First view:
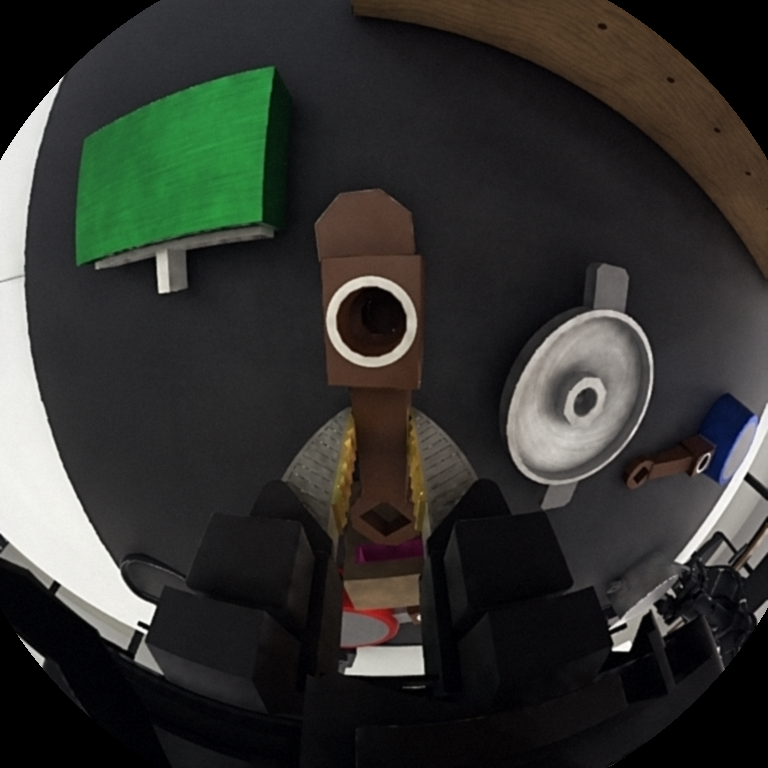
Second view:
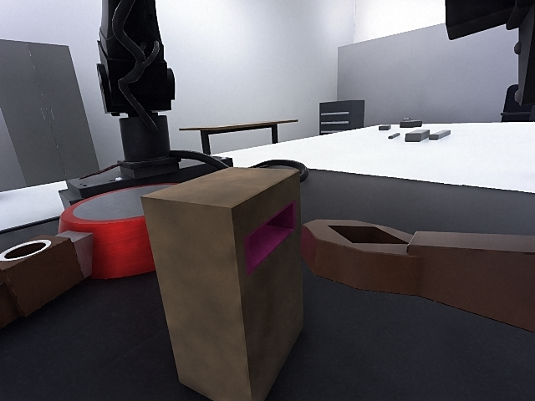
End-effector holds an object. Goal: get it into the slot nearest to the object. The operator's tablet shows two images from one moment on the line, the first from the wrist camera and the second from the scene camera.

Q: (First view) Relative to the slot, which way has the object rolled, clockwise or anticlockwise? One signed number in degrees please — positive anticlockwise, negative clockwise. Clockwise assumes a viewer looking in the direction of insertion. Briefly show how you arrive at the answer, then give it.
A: Across its leading end, its midline runs from (373, 536) to (400, 538)
Matched to the slot, that would run from (373, 537) to (400, 536)
So it's rolled about 11° clockwise
Answer: -11
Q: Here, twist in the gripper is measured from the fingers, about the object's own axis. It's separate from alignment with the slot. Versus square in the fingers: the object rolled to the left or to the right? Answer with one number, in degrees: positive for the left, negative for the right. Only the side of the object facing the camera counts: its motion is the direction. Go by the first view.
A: 9
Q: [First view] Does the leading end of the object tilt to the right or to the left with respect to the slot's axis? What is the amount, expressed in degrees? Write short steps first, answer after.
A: Leading end at (387, 537)
50 mm back along its center line: (386, 454)
If it were straight, that would be at (371, 458)
The difference has a component of 15.4 px to the right
At about 2.51 px/mm, that's 15.4 / 2.51 = 6.1 mm
Its tail end leans asin(6.1 / 50) = 7° that way, so its leading end points to the left
Answer: 7° left
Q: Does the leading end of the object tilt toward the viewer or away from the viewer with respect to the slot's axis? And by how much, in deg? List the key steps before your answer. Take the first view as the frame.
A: Leading end at (387, 537)
50 mm back along its center line: (386, 454)
If it were straight, that would be at (371, 458)
The difference has a component of 2.0 px away from the viewer
At about 1.44 px/mm, that's 2.0 / 1.44 = 1.4 mm
Its tail end leans asin(1.4 / 50) = 2° that way, so its leading end points toward the viewer
Answer: 2° toward
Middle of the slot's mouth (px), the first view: (391, 550)
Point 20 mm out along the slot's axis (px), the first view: (386, 526)
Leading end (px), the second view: (307, 235)
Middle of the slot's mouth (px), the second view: (275, 232)
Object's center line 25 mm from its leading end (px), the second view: (388, 256)
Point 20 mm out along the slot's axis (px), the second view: (331, 241)
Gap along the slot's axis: 11.9 mm
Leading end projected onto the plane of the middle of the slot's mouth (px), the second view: (275, 230)
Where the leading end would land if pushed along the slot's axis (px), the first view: (389, 551)
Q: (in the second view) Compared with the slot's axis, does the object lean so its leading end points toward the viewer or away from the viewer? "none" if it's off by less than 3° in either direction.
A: Away
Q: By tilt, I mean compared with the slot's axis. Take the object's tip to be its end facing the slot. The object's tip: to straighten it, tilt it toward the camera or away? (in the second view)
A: Toward, by 5°.
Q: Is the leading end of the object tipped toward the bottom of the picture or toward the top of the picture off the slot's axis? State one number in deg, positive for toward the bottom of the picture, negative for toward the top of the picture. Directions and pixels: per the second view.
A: -5
